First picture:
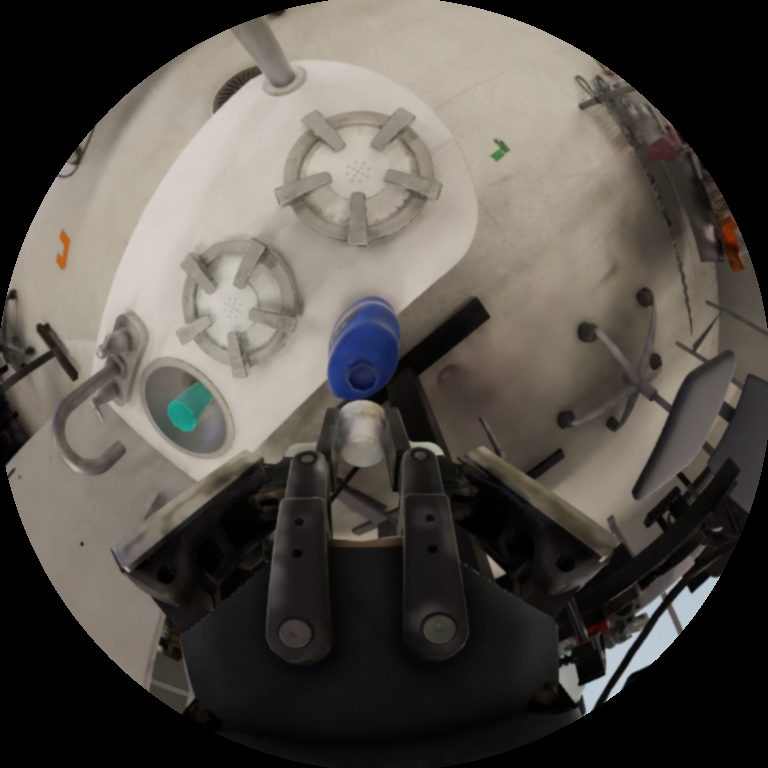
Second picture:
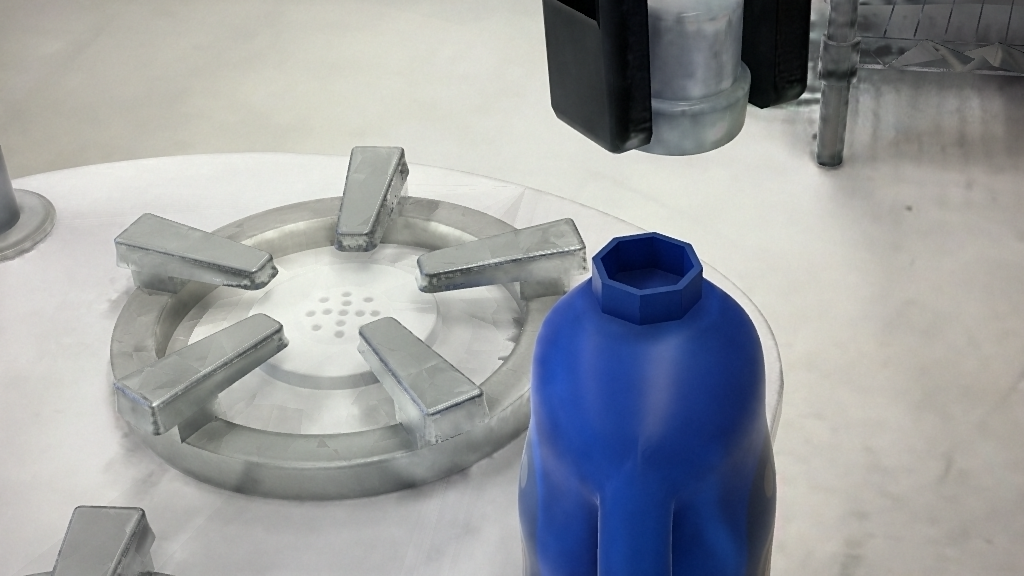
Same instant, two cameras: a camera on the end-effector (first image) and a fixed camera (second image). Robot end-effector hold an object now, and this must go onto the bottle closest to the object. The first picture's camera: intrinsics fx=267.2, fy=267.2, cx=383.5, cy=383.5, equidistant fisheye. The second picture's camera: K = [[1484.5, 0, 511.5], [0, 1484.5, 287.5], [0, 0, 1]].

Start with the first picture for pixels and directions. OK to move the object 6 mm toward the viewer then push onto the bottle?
No. Tilt the object's back end 6.9° toward the viewer, pivoting on its leading end. Then make that move, and slide it straight on.
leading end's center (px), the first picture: (362, 418)
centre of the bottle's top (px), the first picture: (362, 379)
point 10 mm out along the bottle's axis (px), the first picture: (362, 387)
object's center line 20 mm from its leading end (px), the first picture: (362, 449)
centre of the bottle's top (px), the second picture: (646, 261)
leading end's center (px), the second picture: (667, 114)
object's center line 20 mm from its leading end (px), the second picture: (680, 5)
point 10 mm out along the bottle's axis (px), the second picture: (647, 214)
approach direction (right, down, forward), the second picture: [0.05, 0.82, 0.58]
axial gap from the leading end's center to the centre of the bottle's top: 32 mm
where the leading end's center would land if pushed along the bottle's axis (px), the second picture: (665, 277)
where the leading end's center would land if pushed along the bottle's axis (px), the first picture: (362, 387)
